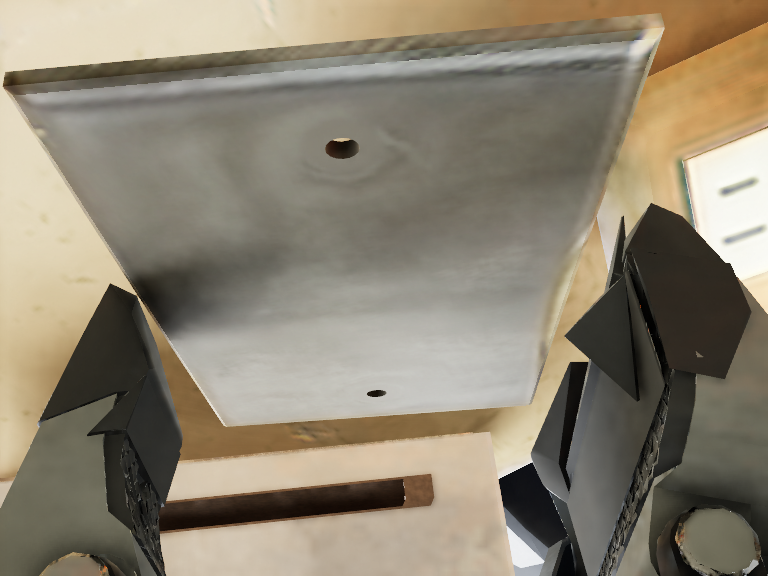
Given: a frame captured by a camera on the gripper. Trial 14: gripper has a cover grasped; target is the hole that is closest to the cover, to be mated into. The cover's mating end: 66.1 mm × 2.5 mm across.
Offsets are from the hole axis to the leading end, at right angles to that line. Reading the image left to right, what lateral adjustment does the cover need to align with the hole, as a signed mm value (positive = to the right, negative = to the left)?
-32.8 mm

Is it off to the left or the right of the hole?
right

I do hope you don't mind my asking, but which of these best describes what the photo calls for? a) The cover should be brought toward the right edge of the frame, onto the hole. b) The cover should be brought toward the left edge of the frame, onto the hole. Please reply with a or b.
b

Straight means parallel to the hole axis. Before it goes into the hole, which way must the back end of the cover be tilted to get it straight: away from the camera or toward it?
The back end must be tilted 7° away from the camera.

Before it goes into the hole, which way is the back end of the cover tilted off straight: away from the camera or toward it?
The back end is tilted 7° toward the camera.

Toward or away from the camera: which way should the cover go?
Toward the camera

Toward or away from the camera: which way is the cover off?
Away from the camera

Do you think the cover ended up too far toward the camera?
No

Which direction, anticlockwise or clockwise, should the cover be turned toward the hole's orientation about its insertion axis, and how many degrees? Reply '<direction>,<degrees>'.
anticlockwise,2

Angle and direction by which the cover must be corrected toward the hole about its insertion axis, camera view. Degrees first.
2° counterclockwise
